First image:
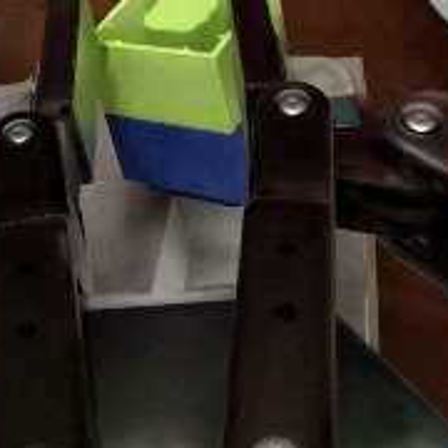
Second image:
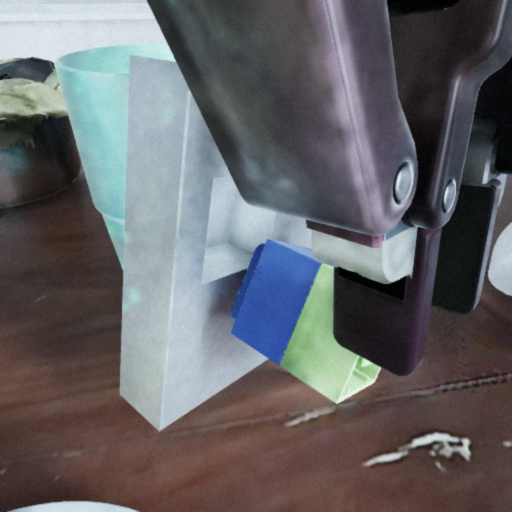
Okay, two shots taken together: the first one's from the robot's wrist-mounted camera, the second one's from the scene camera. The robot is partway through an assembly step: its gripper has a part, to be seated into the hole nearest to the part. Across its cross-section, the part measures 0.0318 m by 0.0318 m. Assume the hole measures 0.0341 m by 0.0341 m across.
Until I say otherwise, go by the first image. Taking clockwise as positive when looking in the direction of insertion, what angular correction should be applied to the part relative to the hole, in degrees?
-18°
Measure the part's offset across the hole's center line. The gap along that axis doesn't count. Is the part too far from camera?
Yes
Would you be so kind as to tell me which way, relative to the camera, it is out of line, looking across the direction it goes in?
Away from the camera
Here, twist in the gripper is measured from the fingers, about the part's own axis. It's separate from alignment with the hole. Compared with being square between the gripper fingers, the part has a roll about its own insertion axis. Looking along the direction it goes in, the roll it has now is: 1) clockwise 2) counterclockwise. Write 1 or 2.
1
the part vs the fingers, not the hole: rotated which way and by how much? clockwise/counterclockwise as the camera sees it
clockwise, 29°
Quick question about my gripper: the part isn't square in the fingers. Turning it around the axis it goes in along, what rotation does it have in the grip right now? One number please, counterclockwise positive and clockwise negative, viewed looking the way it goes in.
-29°
